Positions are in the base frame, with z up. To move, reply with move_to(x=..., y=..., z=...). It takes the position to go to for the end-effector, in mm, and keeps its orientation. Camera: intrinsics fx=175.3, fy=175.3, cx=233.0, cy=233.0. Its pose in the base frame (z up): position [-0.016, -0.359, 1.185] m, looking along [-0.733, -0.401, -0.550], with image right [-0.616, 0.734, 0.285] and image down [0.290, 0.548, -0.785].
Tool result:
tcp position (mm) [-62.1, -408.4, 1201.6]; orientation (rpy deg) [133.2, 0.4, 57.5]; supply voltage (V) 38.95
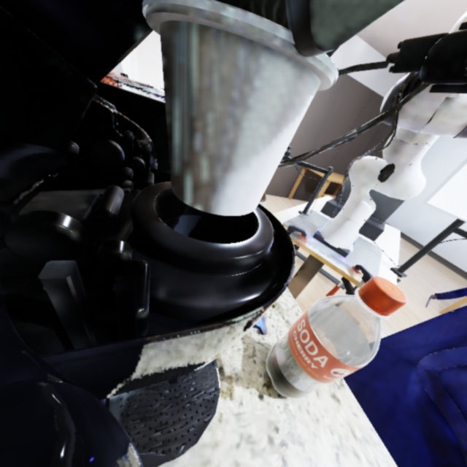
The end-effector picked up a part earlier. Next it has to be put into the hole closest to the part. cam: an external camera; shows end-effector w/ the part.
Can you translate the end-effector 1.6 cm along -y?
move_to(x=-62.1, y=-424.4, z=1201.6)

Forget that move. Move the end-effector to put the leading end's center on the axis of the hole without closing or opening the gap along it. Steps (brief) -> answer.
Now at [-62.1, -408.4, 1201.6]
Move by [-1.0, -2.0, 0.0]
x: -62.1 - 1.0 = -63.1
y: -408.4 - 2.0 = -410.4
z: 1201.6 + 0.0 = 1201.6
So: move_to(x=-63.1, y=-410.4, z=1201.6)
